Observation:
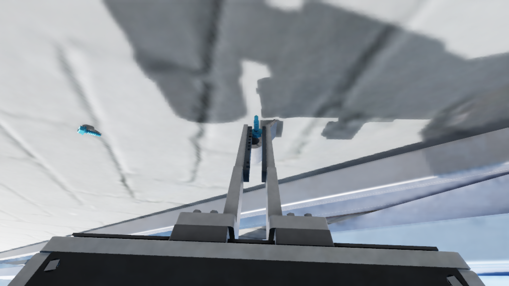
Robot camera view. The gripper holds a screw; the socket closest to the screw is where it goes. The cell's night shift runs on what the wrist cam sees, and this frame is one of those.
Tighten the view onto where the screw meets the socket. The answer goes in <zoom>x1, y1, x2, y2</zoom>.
<zoom>200, 80, 300, 180</zoom>
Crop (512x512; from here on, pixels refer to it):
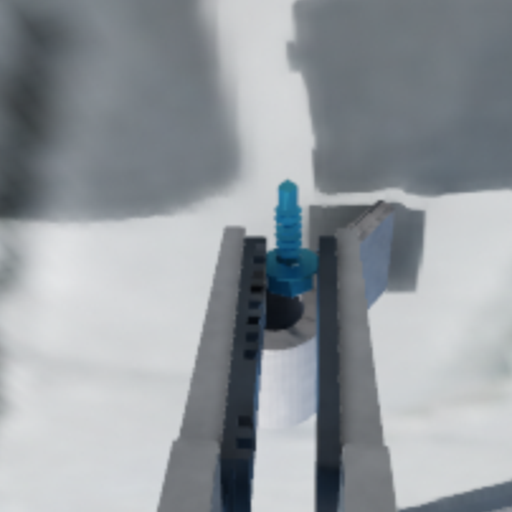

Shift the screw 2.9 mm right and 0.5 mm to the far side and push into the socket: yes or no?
No. That move goes the wrong way. Swing the screw's tail end 17 deg to the near side, pivoting on its leading end. Shift the screw 2.9 mm left and 0.5 mm to the far side. Then slide it straight in.

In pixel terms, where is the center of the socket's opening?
(273, 306)

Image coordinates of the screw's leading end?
(289, 285)

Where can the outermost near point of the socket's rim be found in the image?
(273, 331)

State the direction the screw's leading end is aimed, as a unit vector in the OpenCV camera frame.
[0.02, 0.81, 0.58]

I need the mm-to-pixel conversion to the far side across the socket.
4.3

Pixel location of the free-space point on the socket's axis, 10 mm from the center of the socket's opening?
(272, 269)

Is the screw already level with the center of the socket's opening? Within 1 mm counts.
no

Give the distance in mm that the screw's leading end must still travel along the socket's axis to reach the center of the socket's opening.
6.3 mm

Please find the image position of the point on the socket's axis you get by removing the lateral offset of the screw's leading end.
(272, 283)

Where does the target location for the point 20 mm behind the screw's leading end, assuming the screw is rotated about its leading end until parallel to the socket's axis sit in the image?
(288, 204)

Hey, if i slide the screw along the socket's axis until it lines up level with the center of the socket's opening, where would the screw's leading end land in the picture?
(289, 308)
